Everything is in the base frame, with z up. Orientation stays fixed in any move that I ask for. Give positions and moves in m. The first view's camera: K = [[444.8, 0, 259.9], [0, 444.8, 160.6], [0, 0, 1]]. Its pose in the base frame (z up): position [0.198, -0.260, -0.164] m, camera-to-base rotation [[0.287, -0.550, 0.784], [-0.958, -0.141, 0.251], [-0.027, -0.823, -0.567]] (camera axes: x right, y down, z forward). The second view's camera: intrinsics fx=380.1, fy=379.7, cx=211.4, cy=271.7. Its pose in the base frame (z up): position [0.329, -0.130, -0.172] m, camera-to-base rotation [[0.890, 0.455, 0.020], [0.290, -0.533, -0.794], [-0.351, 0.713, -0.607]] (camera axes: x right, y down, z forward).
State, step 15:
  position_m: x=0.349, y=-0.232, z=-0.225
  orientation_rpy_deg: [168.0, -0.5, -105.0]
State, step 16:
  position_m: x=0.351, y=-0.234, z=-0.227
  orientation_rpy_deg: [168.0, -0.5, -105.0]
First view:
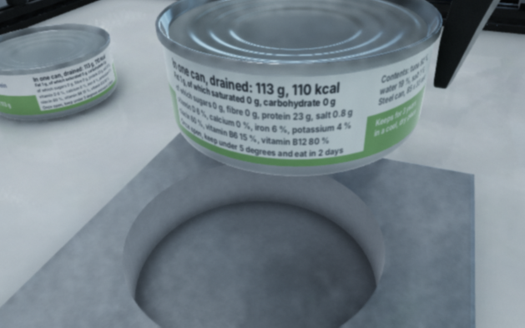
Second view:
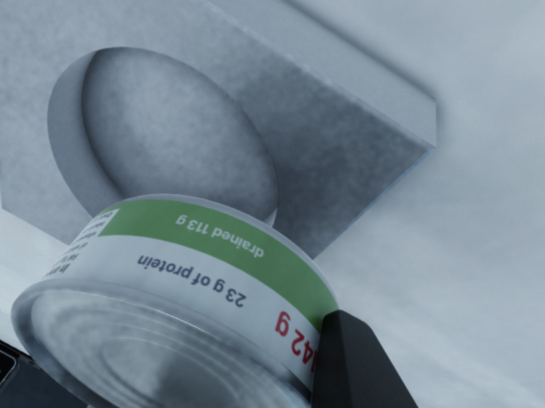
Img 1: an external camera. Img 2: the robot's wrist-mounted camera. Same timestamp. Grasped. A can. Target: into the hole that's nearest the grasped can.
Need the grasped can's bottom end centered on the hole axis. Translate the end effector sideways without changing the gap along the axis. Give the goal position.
x=0.317, y=-0.228, z=-0.227

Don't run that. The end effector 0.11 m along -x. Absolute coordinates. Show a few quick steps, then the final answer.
Now at x=0.351, y=-0.234, z=-0.227
Move by x=-0.110, y=0.000, z=0.000
x: 0.351 - 0.110 = 0.241
y: -0.234 + 0.000 = -0.234
z: -0.227 + 0.000 = -0.227
So: x=0.241, y=-0.234, z=-0.227
